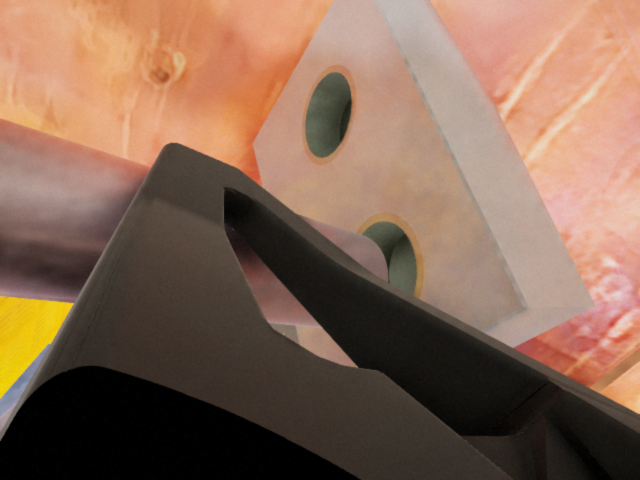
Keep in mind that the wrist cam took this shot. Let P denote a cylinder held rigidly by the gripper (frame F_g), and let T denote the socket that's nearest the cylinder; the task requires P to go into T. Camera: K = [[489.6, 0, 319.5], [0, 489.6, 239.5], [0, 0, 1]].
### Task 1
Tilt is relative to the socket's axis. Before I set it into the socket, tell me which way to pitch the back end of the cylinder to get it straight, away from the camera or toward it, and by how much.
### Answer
Away from the camera by 14°
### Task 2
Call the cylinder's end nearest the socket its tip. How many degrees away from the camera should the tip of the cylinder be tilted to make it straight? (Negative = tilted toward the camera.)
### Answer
-14°
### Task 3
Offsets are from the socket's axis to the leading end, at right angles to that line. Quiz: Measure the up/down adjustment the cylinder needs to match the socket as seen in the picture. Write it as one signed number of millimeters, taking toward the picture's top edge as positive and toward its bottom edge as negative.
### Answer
+2.4 mm
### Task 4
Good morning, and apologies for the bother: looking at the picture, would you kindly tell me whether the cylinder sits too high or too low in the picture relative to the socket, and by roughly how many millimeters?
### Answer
Too low, by 2.4 mm
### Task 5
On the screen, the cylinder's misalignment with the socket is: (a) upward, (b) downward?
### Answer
(b) downward
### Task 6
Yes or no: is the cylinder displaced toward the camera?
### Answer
Yes
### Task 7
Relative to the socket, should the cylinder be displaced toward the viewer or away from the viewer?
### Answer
Away from the viewer
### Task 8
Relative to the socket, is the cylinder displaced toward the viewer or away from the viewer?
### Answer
Toward the viewer
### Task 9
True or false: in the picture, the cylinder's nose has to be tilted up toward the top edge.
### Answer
True
